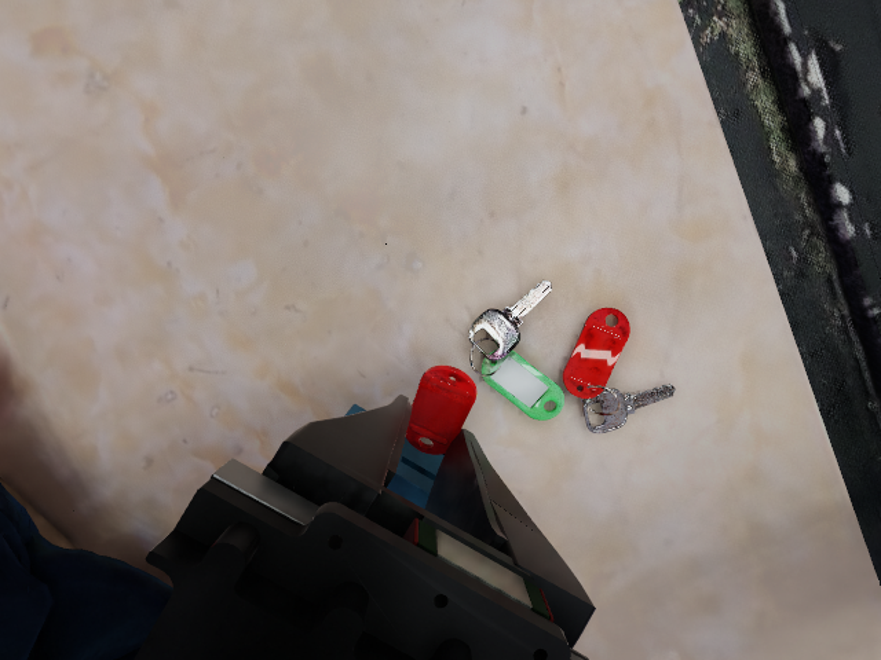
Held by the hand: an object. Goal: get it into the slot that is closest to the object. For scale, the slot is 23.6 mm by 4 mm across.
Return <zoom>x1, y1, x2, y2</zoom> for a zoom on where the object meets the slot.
<zoom>300, 290, 520, 510</zoom>
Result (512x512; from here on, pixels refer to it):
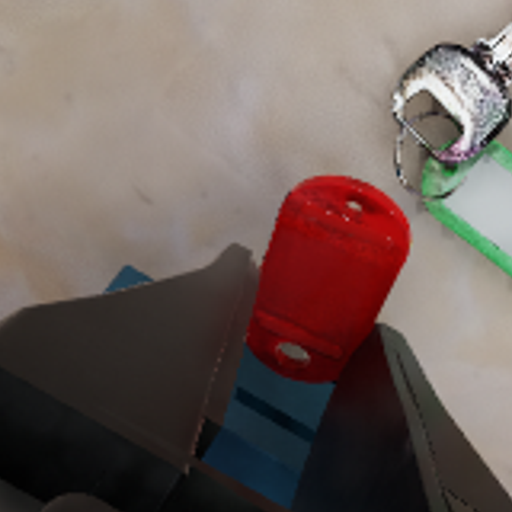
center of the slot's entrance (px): (289, 423)
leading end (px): (285, 372)
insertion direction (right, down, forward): [-0.48, 0.82, 0.32]
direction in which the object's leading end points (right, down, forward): [-0.27, 0.77, 0.58]
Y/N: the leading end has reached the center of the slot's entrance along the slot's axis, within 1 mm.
no
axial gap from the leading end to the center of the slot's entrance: 9.4 mm
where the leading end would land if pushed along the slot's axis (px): (262, 407)
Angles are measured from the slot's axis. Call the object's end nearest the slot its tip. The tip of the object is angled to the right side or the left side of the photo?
It is angled to the right side.
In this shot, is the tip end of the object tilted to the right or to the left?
It's tilted to the right.
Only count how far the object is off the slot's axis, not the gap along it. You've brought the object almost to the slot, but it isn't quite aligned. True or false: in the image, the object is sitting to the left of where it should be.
True
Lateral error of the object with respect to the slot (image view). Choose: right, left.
Left
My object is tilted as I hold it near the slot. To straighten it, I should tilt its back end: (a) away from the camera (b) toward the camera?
a
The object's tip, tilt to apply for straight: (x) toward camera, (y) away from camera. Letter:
x
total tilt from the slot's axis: 20°
